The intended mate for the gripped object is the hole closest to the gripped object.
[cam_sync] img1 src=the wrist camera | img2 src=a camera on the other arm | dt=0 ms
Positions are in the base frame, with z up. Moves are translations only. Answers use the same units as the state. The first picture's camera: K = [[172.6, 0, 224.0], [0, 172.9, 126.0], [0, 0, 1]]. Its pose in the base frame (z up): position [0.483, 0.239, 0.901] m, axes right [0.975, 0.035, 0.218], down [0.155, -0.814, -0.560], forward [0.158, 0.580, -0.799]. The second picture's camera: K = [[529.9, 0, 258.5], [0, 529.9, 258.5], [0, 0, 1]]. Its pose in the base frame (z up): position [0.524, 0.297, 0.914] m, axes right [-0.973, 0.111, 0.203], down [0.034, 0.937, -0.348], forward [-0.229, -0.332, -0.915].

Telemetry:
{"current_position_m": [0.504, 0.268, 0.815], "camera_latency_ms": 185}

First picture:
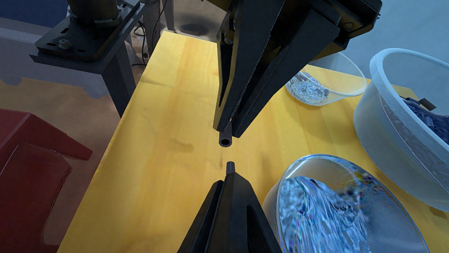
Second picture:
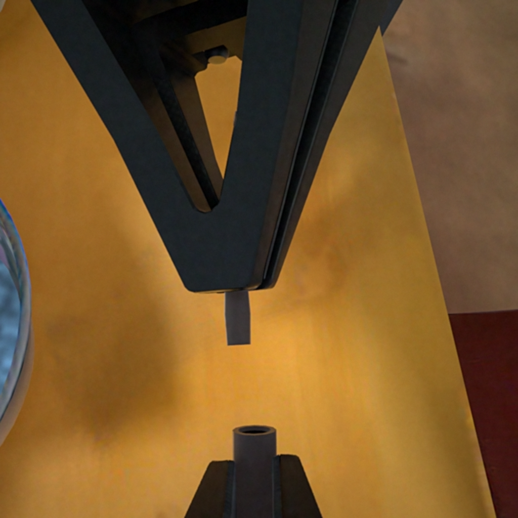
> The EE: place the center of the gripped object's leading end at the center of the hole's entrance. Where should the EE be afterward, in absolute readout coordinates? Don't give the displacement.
[0.502, 0.284, 0.810]
